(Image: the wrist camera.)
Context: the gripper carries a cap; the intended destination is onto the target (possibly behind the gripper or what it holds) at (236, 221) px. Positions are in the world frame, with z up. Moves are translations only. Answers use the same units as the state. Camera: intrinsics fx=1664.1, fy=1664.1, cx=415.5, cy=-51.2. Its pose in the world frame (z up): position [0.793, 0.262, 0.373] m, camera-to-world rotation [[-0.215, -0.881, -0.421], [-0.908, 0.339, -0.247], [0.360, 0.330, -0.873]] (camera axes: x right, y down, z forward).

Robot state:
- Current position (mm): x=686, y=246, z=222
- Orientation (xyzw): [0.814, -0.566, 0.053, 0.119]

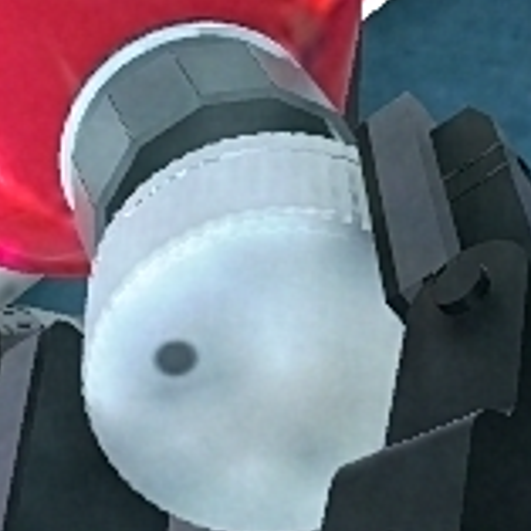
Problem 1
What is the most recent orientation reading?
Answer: [0.814, -0.566, 0.053, 0.119]
